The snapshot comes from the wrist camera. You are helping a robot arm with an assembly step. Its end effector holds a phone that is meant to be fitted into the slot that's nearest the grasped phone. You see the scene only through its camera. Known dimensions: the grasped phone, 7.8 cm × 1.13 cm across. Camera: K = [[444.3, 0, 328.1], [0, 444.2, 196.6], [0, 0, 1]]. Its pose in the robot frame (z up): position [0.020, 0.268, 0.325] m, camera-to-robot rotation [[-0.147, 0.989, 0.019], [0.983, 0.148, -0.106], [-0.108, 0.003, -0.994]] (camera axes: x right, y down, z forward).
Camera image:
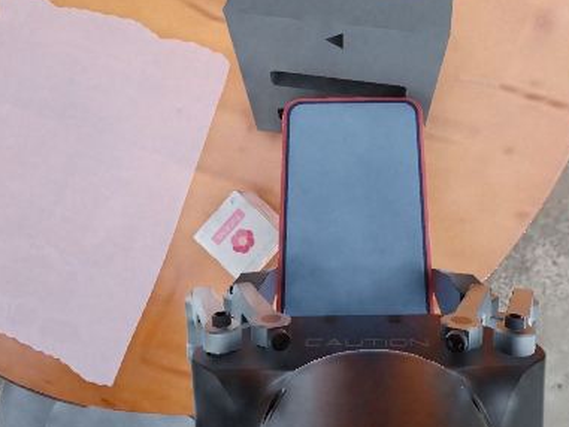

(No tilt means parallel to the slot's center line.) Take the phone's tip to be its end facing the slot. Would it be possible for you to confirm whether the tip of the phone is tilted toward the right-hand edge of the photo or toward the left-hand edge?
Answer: It is tilted toward the left-hand edge.
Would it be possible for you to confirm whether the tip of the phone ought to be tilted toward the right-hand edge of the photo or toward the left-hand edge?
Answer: It ought to be tilted toward the right-hand edge.
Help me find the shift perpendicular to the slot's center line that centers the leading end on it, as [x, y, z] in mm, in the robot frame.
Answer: [-1.1, -9.6, 2.2]
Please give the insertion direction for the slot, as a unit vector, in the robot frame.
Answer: [-0.89, 0.00, -0.46]
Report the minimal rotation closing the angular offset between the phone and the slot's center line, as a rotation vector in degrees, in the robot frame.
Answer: [5, -11, -9]
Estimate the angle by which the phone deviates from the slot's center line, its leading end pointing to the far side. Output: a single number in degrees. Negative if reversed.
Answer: -10.0
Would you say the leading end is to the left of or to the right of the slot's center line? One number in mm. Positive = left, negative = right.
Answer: -9.8
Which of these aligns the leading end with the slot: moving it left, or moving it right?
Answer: Left
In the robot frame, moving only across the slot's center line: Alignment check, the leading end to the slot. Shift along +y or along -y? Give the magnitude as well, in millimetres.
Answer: -y, 9.6 mm
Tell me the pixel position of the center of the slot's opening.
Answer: [337, 85]
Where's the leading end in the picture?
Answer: [352, 100]
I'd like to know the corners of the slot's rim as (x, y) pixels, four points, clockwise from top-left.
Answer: [269, 69], [408, 86], [405, 101], [272, 85]
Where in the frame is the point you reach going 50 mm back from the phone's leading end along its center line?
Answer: [353, 184]
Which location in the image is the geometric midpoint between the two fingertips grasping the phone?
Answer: [353, 270]
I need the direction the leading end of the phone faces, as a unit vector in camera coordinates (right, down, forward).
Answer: [0.00, -0.96, 0.27]
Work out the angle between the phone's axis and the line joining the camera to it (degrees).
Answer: 61.9 degrees
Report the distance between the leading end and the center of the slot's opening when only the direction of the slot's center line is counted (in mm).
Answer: 7.5 mm
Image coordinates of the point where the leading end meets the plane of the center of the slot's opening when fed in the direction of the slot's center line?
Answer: [354, 90]
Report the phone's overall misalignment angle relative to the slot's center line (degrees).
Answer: 14.9 degrees
